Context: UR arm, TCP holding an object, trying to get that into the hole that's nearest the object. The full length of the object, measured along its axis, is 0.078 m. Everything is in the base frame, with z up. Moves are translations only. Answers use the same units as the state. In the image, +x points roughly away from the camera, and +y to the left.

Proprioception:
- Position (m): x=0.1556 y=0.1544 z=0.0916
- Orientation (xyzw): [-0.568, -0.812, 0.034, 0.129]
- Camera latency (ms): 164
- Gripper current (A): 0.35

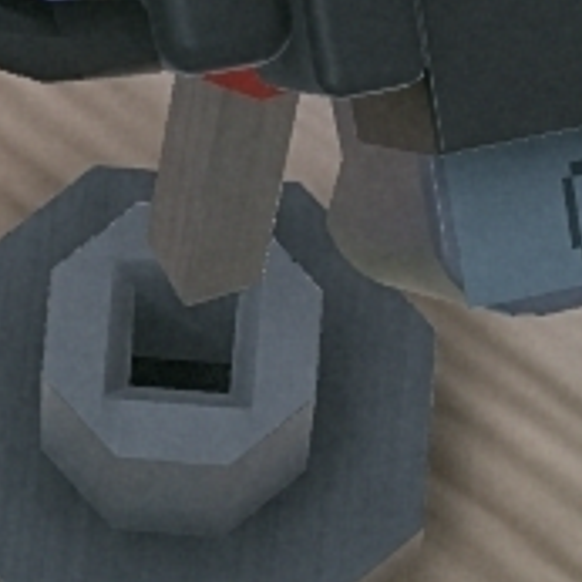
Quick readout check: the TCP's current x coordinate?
0.1556 m
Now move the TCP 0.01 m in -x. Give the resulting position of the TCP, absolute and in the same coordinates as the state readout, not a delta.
x=0.1456 y=0.1544 z=0.0916
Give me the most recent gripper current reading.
0.35 A
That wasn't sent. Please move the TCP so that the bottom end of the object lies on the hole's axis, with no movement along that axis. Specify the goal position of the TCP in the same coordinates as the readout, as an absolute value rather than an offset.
x=0.1601 y=0.1557 z=0.0916
